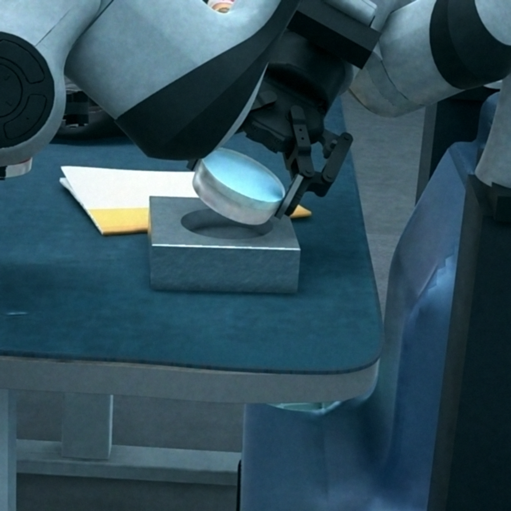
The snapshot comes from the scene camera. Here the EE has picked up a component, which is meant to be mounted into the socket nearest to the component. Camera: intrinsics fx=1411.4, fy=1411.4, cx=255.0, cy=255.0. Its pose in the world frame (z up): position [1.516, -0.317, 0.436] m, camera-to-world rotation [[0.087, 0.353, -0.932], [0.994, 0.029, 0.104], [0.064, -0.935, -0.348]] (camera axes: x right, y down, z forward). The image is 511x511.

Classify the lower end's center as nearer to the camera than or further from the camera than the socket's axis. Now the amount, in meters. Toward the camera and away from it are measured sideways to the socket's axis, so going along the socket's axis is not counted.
Hard to tell from this view: somewhere between 0.0020 m nearer and 0.0090 m further. A closer look or another angle would help.
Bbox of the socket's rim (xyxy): [180, 208, 273, 239]
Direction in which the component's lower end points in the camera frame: [-0.44, 0.79, 0.43]
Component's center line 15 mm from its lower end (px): (237, 185)
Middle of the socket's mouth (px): (227, 223)
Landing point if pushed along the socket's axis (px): (228, 223)
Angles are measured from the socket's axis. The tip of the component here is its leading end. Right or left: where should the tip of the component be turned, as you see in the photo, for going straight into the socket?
right
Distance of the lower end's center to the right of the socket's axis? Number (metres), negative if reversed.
0.0014
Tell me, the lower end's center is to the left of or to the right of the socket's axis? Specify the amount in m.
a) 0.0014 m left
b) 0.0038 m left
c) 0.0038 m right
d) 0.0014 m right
d
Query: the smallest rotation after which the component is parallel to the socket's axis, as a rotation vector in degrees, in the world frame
[22, -10, 0]
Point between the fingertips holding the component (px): (234, 190)
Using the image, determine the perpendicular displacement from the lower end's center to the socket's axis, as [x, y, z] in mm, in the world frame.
[-0.7, -1.4, 0.0]
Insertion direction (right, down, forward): [-0.06, 0.94, 0.35]
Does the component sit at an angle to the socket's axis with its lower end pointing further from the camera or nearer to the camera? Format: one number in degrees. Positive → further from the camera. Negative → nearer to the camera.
8
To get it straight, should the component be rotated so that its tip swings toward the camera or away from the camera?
Toward the camera
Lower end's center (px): (230, 199)
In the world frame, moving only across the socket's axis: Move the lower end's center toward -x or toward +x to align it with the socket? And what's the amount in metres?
Unclear from this view: somewhere between 0.0090 m -x and 0.0020 m +x. A closer look or another angle would help.
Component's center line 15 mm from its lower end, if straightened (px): (231, 182)
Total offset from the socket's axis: 0.0015 m
